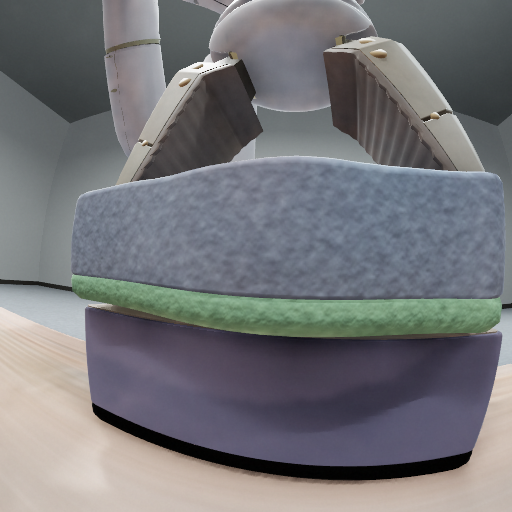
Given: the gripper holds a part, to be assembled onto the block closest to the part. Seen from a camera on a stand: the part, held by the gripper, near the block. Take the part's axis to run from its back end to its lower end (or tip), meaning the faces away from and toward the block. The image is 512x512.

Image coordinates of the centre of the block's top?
(284, 318)

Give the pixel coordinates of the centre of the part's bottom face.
(280, 300)

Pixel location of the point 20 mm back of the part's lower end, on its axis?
(282, 237)

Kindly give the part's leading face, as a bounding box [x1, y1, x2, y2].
[81, 279, 494, 340]

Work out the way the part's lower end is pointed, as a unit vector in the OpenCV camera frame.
[-0.03, 1.00, 0.01]

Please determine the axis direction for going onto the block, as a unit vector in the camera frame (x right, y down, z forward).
[-0.05, 0.99, -0.10]

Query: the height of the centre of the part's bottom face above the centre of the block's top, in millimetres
6.2 mm

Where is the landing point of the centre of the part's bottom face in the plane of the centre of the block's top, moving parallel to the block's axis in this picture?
(279, 319)

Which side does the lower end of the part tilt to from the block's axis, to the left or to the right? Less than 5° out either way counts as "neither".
neither

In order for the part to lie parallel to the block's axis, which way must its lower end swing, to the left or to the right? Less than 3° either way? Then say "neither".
neither

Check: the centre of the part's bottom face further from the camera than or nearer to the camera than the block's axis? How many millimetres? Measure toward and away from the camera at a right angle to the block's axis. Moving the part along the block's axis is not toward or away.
Hard to tell from this view: somewhere between 6.0 mm nearer and 4.0 mm further. A closer look or another angle would help.

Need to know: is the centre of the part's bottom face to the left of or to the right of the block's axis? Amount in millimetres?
left, 1.5 mm

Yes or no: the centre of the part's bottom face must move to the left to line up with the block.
no

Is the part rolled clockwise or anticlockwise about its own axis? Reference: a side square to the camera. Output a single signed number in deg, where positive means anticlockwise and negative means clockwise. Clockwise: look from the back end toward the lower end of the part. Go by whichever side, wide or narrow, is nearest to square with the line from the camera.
-14

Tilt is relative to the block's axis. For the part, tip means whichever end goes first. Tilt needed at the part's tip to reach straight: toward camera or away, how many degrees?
Toward, 6°

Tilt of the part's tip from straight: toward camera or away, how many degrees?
Away, 6°

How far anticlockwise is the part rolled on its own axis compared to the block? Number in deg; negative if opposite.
-6

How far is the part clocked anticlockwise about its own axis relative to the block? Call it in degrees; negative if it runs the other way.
-6
